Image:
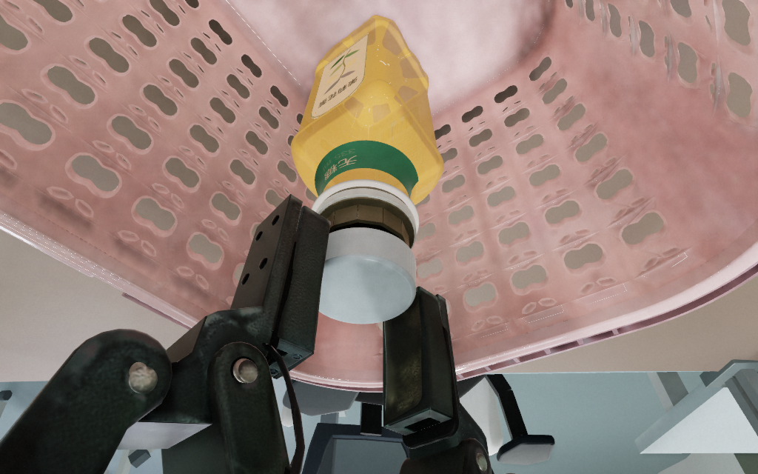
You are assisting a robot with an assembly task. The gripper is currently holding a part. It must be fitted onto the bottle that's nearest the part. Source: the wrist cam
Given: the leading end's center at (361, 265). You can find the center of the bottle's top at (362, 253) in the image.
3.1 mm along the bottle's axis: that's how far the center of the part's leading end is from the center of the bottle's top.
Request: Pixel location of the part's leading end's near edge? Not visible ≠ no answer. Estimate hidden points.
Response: (364, 226)
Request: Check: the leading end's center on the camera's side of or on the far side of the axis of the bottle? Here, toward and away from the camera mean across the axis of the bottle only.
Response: far side
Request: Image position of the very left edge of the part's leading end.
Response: (307, 262)
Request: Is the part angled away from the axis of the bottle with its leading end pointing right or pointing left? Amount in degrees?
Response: 0°
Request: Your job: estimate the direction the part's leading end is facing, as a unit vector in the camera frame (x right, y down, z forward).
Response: [0.01, -0.71, 0.70]
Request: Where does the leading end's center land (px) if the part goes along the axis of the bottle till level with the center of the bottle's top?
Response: (362, 259)
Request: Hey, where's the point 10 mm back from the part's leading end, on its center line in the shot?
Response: (360, 288)
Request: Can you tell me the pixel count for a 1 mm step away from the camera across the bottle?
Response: 1.9
